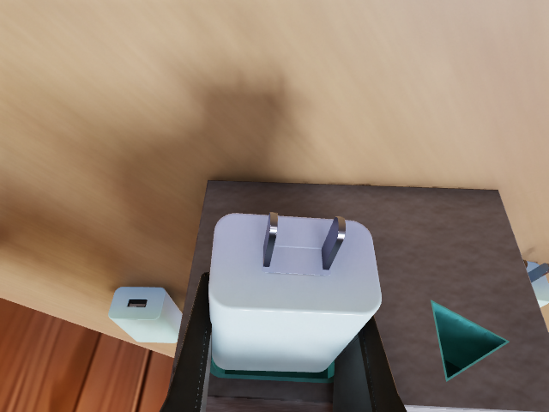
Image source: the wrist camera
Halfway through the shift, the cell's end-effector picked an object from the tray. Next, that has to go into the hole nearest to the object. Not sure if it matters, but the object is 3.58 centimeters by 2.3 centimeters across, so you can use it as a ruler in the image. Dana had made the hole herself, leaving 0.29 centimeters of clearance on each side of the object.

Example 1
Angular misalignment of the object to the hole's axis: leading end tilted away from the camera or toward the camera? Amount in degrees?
0 degrees
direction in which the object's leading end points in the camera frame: [-0.11, 0.58, 0.81]
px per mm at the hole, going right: 3.0
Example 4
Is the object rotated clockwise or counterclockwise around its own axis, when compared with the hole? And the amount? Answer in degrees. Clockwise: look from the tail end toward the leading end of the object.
counterclockwise, 3 degrees
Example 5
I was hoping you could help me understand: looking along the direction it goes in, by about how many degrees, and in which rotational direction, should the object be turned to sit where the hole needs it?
3° clockwise
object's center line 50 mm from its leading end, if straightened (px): [269, 253]
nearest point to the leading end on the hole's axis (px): [276, 320]
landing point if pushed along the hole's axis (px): [272, 342]
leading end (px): [272, 332]
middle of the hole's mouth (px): [276, 330]
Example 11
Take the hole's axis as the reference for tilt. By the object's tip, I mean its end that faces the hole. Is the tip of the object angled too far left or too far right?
Too far left
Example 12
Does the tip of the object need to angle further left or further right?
Further right
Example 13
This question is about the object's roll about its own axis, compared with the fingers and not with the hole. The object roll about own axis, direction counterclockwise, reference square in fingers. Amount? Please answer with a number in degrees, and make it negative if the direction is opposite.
-1
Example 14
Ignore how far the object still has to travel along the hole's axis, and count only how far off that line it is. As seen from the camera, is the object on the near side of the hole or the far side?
near
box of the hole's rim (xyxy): [208, 288, 340, 379]
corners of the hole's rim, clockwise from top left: [220, 288], [336, 293], [340, 379], [208, 373]
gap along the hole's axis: 10.1 mm
